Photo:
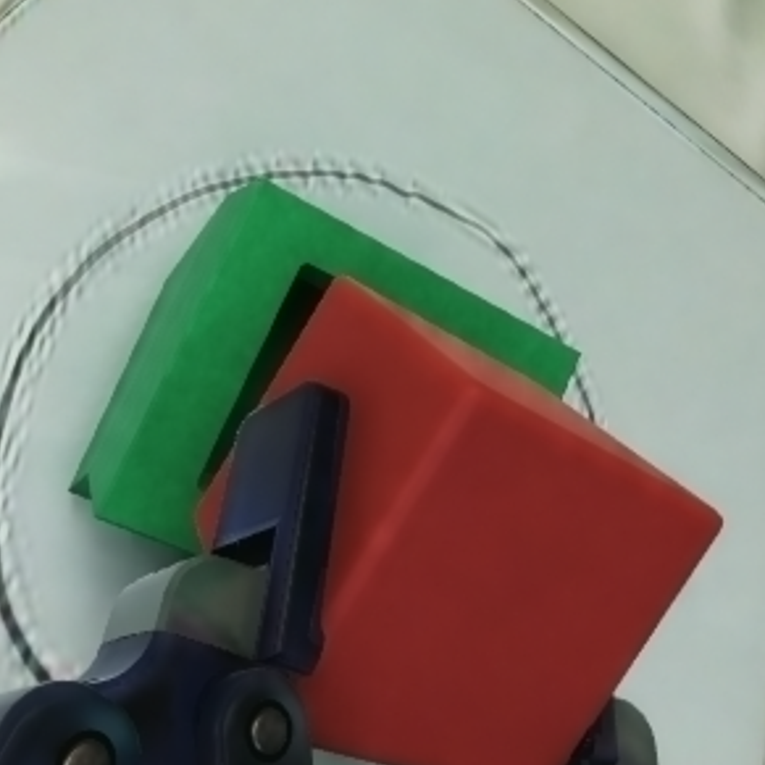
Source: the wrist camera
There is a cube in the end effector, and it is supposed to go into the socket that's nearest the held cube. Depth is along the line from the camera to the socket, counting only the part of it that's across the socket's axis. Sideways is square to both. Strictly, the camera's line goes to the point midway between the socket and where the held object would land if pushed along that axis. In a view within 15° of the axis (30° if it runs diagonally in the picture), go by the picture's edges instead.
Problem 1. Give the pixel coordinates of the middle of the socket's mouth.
(353, 420)
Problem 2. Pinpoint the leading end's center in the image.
(372, 445)
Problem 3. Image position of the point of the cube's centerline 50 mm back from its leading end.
(512, 621)
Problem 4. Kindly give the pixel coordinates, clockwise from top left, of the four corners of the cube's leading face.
(335, 269), (537, 382), (404, 593), (188, 514)
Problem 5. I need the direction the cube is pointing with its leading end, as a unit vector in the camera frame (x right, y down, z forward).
[-0.32, -0.27, 0.91]
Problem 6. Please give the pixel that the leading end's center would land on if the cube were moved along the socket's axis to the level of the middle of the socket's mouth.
(330, 422)
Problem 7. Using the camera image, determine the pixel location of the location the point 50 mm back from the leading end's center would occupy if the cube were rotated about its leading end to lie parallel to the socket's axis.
(515, 521)
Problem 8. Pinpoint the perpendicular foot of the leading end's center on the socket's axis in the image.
(400, 442)
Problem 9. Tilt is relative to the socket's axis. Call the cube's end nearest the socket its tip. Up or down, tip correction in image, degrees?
Down 13°
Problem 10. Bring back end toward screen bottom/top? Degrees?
Toward screen top, 13°
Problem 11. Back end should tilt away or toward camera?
toward
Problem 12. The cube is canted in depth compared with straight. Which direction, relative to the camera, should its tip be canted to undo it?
Away from the camera
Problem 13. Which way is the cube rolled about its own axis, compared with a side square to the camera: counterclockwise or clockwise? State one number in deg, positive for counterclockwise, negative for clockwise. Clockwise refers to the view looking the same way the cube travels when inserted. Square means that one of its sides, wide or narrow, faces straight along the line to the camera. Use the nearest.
23
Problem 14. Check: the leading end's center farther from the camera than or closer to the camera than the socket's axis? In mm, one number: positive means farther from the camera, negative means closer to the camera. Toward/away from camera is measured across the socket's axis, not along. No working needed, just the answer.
-5
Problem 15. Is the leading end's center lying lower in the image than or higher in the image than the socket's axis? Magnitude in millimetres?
lower, 3 mm
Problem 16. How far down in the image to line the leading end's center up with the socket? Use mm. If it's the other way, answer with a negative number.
-3
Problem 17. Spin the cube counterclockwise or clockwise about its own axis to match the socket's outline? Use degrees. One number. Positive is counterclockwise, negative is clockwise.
1
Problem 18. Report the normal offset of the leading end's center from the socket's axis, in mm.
5 mm
